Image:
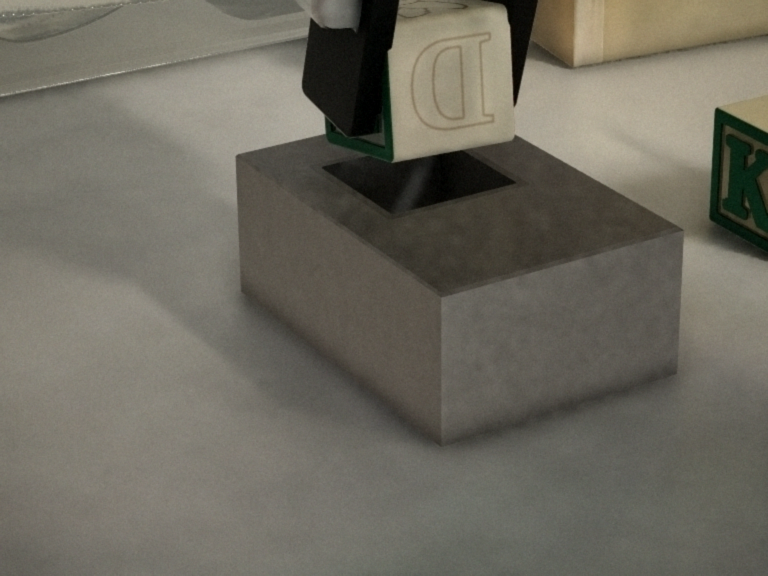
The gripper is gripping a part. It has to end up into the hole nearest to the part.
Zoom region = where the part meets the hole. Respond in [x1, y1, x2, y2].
[200, 0, 540, 340]
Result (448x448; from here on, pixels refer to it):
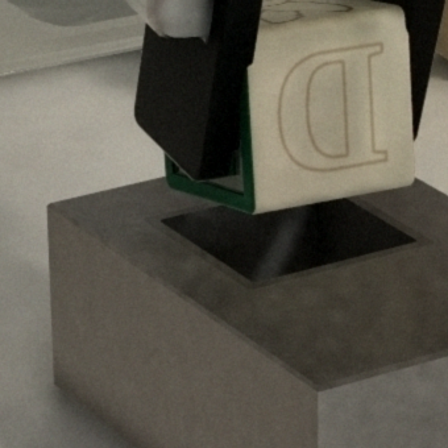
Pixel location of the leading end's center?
(289, 187)
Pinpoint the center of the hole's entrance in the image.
(287, 230)
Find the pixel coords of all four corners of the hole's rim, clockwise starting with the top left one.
(158, 220), (318, 181), (418, 241), (254, 283)
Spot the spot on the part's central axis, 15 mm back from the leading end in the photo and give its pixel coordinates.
(284, 97)
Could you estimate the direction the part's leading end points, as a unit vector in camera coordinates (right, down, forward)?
[0.06, 0.96, 0.27]
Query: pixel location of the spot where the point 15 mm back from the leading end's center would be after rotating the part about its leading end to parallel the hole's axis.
(289, 101)
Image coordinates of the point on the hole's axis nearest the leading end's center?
(287, 188)
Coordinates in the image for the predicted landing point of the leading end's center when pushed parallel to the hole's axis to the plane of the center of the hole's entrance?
(289, 229)
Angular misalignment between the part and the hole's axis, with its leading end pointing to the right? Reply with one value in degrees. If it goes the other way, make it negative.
3
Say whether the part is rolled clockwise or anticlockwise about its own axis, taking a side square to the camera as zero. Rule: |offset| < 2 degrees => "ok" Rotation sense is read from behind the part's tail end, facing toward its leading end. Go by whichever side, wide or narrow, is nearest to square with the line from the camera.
anticlockwise
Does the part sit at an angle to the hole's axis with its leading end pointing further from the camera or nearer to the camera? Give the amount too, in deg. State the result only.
10 degrees nearer
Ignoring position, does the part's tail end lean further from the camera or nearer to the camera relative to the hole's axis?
further
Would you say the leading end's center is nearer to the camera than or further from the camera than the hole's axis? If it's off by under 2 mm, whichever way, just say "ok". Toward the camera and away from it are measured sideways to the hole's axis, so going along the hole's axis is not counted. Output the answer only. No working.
ok
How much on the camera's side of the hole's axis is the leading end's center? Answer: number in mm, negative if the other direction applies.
-1
